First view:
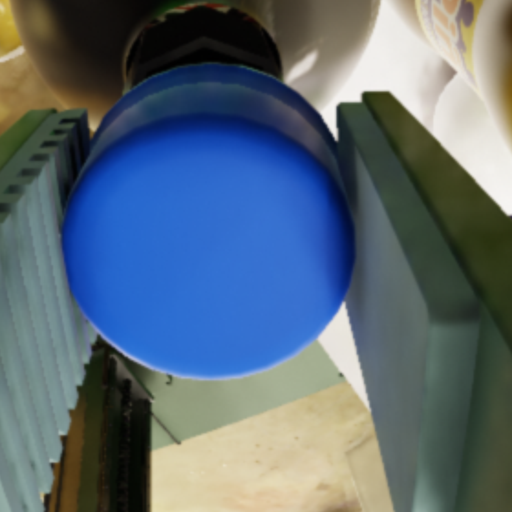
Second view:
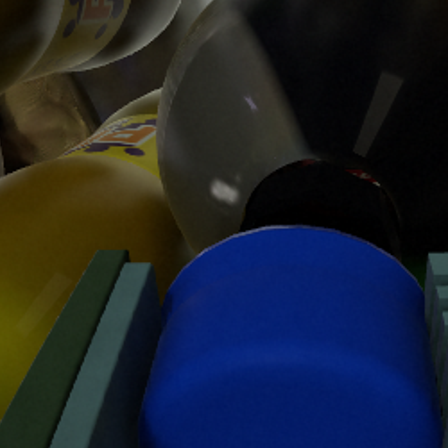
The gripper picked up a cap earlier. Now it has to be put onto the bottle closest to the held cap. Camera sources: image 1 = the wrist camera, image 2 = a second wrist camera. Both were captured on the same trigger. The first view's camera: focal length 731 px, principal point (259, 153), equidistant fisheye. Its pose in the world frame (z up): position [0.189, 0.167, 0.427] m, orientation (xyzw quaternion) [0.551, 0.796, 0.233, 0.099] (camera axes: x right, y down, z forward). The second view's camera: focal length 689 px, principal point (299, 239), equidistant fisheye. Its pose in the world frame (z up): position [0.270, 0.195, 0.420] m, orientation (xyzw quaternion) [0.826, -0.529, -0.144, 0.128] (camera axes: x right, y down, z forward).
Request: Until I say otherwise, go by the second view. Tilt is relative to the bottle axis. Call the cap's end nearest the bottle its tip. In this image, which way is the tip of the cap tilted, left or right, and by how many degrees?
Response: Left, 6 degrees

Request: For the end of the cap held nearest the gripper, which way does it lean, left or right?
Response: right

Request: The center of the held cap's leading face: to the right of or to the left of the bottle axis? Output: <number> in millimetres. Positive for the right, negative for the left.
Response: 0

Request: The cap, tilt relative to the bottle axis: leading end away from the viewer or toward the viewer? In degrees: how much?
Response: Toward, 9°

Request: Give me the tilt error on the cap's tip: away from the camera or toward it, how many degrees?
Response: Toward the camera, 9°
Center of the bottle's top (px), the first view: (206, 121)
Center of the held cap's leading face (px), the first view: (213, 192)
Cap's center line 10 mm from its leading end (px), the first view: (210, 228)
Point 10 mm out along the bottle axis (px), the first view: (209, 155)
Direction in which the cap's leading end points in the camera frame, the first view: [-0.02, -0.33, 0.94]
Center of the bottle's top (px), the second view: (311, 275)
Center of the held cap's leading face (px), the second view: (296, 344)
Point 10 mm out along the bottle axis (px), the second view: (304, 308)
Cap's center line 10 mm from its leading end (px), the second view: (292, 406)
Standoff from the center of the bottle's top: 19 mm
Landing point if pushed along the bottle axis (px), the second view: (311, 275)
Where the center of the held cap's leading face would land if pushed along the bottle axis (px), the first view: (207, 121)

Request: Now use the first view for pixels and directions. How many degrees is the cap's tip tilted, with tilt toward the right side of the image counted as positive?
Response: 4°
